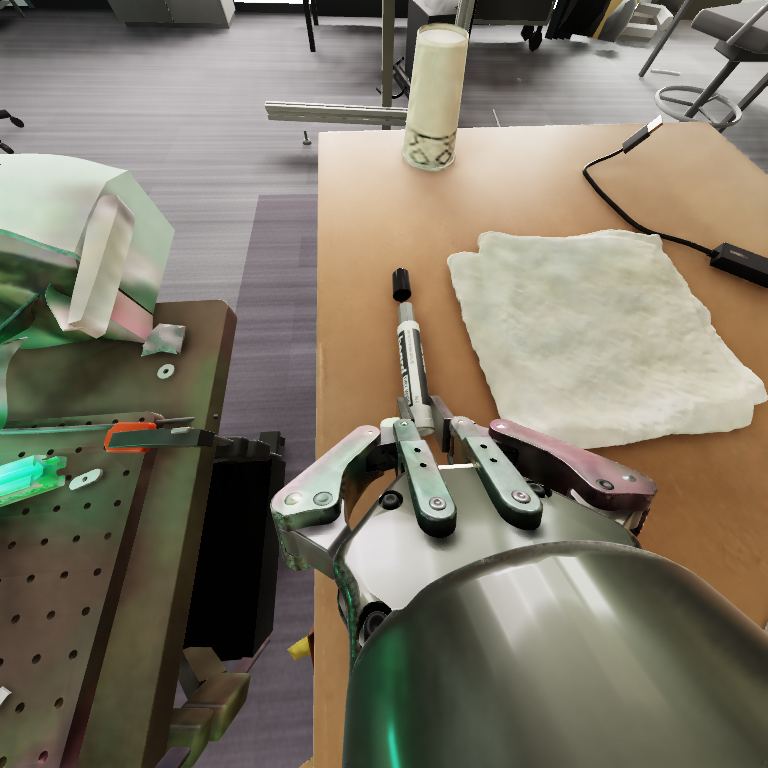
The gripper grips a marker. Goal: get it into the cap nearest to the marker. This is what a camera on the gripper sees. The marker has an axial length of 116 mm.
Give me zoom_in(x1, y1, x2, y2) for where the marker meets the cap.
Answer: zoom_in(350, 250, 450, 350)
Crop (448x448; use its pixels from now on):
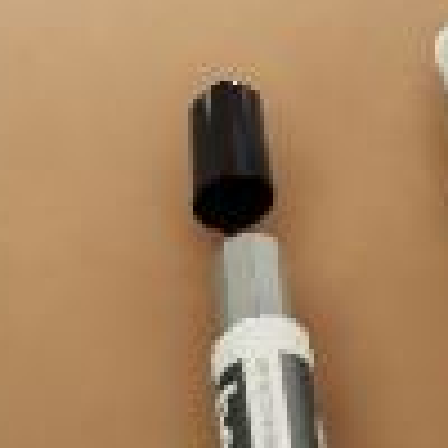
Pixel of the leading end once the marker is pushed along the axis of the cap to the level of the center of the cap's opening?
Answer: (243, 201)
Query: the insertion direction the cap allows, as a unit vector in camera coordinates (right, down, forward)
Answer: [-0.04, -0.92, 0.38]
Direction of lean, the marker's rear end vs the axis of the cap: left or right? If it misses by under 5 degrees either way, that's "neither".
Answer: neither
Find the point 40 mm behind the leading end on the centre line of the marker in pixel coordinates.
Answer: (268, 413)
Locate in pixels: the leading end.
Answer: (248, 258)
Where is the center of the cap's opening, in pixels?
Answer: (233, 202)
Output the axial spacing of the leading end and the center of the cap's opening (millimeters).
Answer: 14 mm
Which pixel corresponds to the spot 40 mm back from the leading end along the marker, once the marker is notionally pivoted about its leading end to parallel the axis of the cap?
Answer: (263, 431)
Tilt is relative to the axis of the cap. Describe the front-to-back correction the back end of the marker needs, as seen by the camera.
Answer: Leaning away from the camera
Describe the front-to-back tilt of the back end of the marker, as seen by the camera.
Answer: Leaning toward the camera
